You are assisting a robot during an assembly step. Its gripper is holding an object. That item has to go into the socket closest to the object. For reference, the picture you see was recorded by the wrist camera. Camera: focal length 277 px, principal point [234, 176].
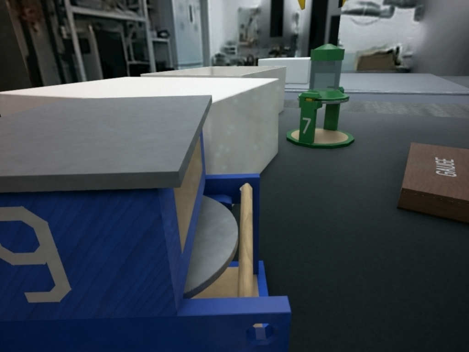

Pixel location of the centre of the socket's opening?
[246, 190]
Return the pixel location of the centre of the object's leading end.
[246, 184]
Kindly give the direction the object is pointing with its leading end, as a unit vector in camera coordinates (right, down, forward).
[0.04, -0.63, 0.78]
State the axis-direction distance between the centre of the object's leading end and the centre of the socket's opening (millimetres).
3 mm
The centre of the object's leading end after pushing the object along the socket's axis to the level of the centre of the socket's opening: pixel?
[246, 183]
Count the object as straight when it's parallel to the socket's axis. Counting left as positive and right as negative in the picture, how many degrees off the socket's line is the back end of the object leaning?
4.9°
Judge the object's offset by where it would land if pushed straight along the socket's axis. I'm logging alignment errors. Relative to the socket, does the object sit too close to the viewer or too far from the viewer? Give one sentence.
It sits too close to the viewer.
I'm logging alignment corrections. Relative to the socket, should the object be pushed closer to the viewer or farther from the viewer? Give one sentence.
It should be pushed farther from the viewer.
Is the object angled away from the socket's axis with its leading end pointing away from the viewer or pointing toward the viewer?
Toward
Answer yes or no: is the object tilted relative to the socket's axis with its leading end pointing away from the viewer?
No
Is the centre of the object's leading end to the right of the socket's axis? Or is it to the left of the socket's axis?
Right
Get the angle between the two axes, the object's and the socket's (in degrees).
14.8°
